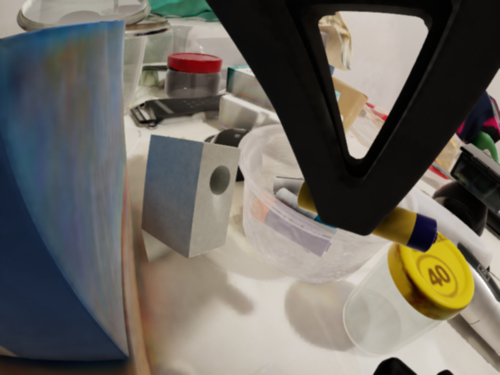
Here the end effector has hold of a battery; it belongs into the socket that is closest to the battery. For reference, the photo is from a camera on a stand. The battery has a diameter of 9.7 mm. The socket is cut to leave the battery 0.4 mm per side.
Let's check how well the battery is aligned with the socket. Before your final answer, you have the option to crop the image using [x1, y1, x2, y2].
[120, 40, 430, 350]
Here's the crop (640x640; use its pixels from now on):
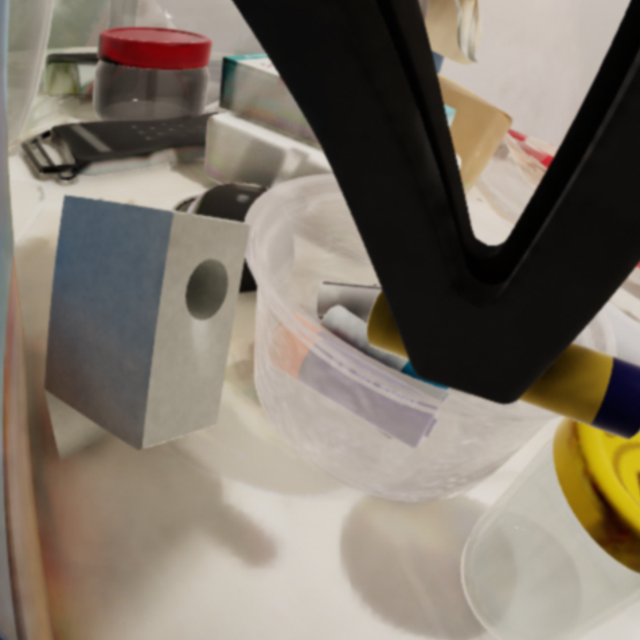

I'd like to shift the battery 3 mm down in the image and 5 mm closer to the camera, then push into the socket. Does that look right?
No. Swing the battery's back end 3° up in the image and 2° closer to the camera, pivoting on its leading end. Then make that move, and push it straight in.
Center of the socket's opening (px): (207, 289)
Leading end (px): (378, 314)
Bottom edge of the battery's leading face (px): (367, 345)
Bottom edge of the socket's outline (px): (199, 320)
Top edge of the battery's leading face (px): (388, 282)
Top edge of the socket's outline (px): (216, 259)
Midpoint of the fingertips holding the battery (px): (465, 362)
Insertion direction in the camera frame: [-0.81, -0.23, 0.53]
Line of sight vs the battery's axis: 72°
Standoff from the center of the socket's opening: 28 mm
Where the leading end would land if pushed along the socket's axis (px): (230, 275)
